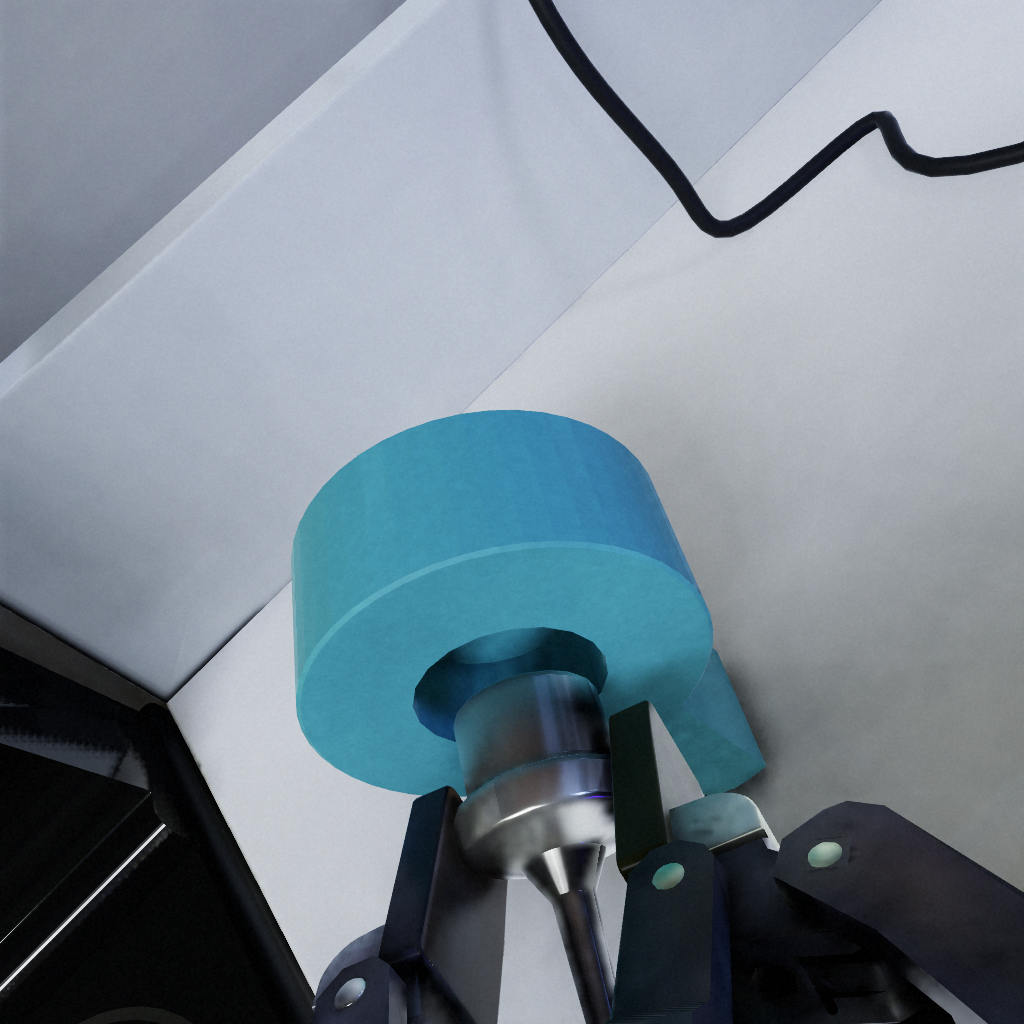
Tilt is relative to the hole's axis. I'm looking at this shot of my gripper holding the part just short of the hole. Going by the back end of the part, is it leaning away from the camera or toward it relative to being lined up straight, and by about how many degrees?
Away from the camera, 5.6°
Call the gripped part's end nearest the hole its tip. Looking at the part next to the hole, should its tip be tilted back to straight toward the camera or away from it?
Its tip should be tilted back away from the camera.
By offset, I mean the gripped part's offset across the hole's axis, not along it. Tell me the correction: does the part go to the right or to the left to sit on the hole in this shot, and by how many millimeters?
To the left, 1.6 millimeters
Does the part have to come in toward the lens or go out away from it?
in
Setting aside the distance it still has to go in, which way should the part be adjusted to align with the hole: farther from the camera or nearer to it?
Nearer
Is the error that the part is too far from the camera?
Yes
